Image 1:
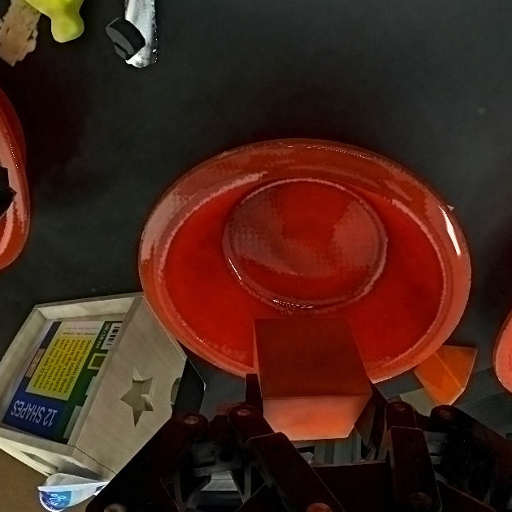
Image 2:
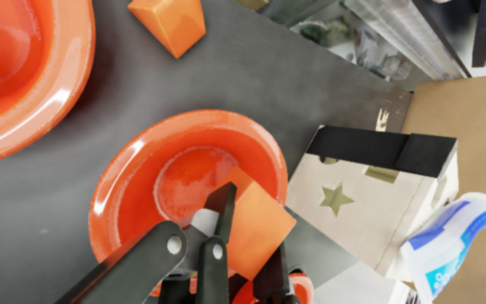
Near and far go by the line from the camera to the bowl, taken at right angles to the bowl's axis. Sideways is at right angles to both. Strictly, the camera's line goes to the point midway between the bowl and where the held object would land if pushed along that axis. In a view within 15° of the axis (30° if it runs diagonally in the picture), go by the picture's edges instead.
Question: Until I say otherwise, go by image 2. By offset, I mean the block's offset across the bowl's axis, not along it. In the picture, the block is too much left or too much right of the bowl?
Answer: Too much right

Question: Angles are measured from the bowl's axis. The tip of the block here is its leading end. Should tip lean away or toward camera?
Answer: toward

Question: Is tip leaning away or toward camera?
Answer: away

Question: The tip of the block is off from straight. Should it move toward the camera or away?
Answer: toward

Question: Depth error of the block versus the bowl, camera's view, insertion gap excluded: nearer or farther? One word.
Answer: nearer

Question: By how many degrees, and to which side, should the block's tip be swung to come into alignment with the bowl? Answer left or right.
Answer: 3 degrees, left
